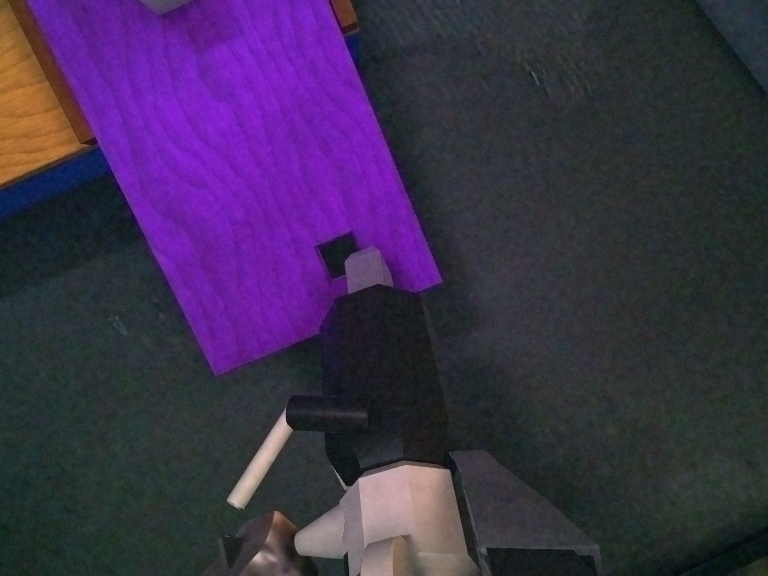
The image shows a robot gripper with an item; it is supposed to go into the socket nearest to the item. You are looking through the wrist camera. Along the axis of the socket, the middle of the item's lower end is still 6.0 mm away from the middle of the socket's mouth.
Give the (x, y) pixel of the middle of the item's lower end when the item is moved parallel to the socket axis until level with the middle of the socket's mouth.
(366, 255)
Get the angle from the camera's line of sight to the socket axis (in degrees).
8°
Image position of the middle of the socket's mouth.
(340, 258)
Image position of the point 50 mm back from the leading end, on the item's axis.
(389, 413)
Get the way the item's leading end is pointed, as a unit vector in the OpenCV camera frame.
[-0.12, -0.71, 0.70]
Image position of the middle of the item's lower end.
(366, 258)
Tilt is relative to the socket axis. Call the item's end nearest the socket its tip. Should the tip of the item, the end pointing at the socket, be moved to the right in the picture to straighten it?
Yes
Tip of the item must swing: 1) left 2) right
2
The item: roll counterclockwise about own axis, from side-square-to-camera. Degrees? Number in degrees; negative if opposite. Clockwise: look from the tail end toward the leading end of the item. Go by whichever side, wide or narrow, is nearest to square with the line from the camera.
15
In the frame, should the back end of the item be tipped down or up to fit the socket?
up
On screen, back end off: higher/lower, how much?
Lower, 35°
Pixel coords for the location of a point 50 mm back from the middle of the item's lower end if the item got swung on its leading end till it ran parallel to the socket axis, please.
(366, 292)
